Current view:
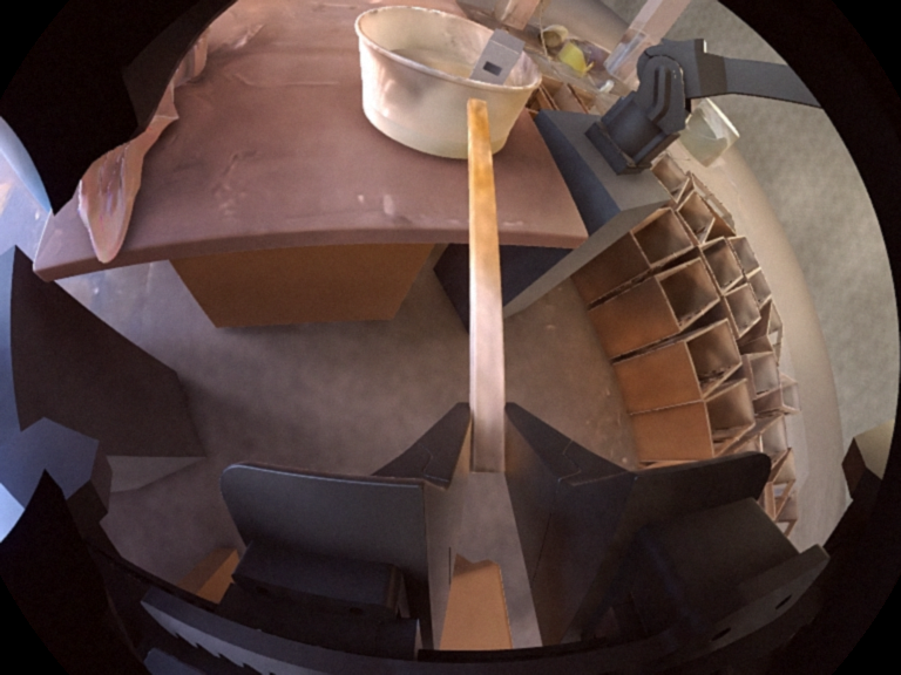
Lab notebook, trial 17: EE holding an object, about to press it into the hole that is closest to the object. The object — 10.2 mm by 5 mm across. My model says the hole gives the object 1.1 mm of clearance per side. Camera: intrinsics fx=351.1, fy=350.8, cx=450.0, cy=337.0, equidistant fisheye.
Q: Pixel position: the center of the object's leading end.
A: (476, 102)

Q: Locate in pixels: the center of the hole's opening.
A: (492, 68)

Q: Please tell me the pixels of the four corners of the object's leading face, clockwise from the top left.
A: (469, 96), (487, 101), (483, 108), (466, 103)

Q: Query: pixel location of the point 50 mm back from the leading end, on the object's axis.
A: (480, 154)

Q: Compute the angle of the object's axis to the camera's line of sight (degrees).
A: 30°

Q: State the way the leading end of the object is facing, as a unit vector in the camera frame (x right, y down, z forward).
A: [0.02, -0.93, 0.37]

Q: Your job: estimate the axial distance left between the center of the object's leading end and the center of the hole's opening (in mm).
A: 58 mm

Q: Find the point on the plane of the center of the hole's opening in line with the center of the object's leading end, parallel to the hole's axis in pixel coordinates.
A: (492, 68)

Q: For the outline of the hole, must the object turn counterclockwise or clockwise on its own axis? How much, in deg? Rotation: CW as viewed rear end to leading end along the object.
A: clockwise, 4°

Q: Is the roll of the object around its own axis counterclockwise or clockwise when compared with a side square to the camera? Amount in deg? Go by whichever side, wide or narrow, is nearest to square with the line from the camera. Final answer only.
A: clockwise, 23°

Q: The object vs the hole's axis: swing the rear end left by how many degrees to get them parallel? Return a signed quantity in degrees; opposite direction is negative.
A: +13

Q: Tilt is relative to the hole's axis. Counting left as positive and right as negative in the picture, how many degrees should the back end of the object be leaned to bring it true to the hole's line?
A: 13°

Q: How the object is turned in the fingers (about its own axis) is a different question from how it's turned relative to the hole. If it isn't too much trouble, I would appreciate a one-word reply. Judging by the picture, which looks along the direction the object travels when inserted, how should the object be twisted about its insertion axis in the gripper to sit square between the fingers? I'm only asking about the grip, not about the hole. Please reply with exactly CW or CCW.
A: CCW

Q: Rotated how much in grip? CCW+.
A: -18°

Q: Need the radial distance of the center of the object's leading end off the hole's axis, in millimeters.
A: 0 mm

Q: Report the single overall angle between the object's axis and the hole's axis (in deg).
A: 13°
